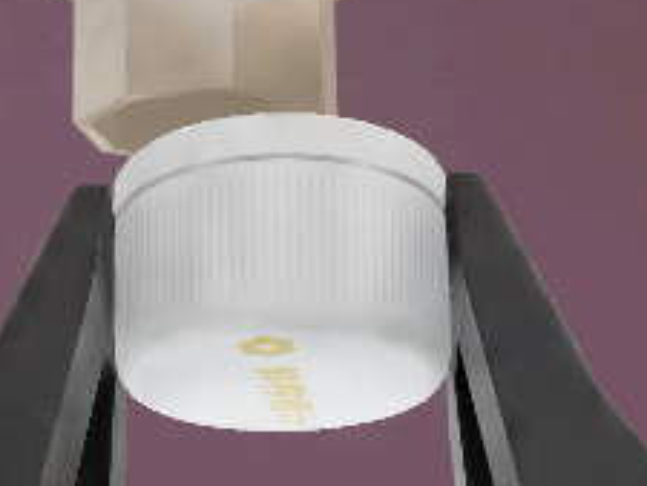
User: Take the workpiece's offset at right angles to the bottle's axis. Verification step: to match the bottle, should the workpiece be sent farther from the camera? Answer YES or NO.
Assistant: YES
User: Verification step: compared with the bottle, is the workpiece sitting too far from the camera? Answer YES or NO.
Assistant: NO
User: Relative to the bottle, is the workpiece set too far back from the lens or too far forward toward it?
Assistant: Too far forward toward the lens, 3.6 mm.
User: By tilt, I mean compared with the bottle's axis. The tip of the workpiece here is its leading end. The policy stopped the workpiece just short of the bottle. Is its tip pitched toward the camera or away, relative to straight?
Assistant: Its tip is pitched away from the camera.
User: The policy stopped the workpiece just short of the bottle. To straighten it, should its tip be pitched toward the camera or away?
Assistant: Its tip should be pitched toward the camera.
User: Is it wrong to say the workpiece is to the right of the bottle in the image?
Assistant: No
